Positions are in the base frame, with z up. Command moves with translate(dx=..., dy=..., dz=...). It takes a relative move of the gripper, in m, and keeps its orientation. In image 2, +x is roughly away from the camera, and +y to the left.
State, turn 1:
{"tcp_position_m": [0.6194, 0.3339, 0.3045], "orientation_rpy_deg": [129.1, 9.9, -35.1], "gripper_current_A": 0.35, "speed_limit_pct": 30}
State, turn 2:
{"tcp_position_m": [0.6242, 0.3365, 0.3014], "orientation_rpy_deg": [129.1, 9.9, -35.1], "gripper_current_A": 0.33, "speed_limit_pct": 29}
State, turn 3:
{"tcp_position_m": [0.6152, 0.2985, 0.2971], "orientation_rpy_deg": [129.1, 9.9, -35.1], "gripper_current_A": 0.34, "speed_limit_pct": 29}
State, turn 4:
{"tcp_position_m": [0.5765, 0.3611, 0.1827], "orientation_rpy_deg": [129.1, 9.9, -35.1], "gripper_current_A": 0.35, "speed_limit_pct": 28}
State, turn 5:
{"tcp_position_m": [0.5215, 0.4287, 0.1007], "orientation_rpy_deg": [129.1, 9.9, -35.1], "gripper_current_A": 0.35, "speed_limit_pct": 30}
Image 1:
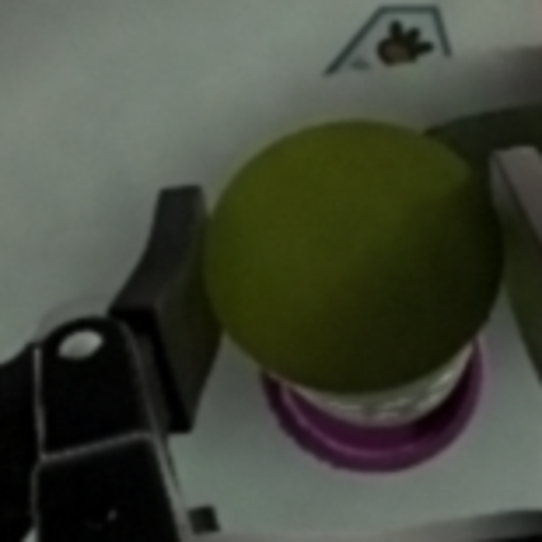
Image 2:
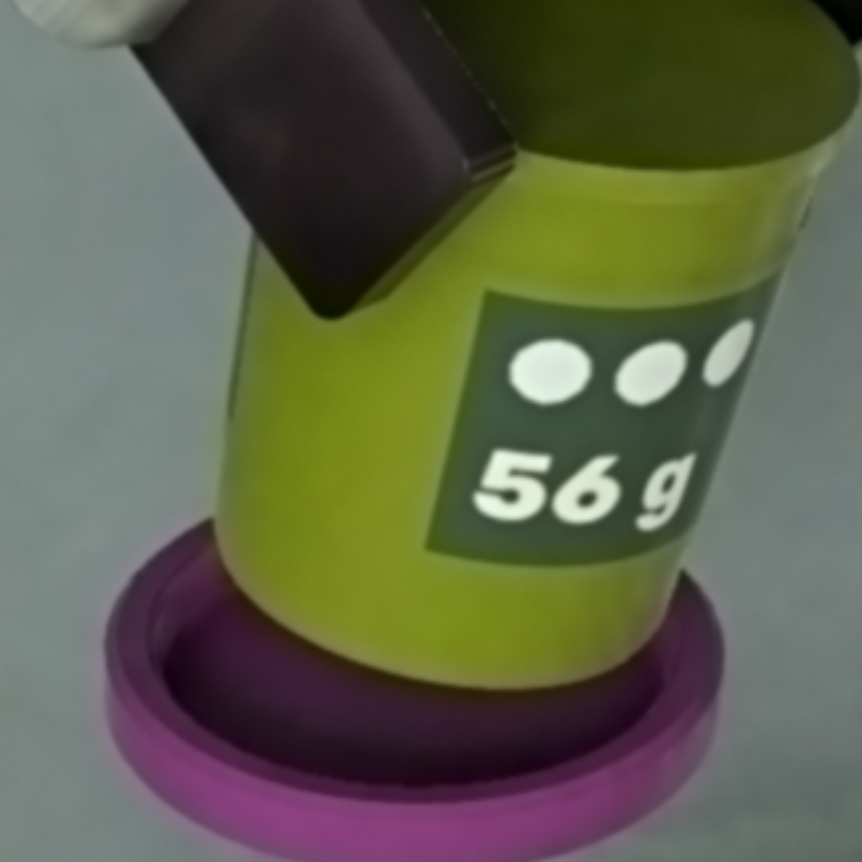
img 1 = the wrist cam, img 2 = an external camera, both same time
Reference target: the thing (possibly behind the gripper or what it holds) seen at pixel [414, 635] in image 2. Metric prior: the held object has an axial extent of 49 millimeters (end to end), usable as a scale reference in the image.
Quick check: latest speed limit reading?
30%
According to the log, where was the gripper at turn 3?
[0.6152, 0.2985, 0.2971]
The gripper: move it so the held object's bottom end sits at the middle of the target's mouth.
translate(dx=0.0012, dy=0.0018, dz=-0.0069)
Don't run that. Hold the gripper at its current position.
translate(dx=0.0000, dy=0.0000, dz=0.0000)
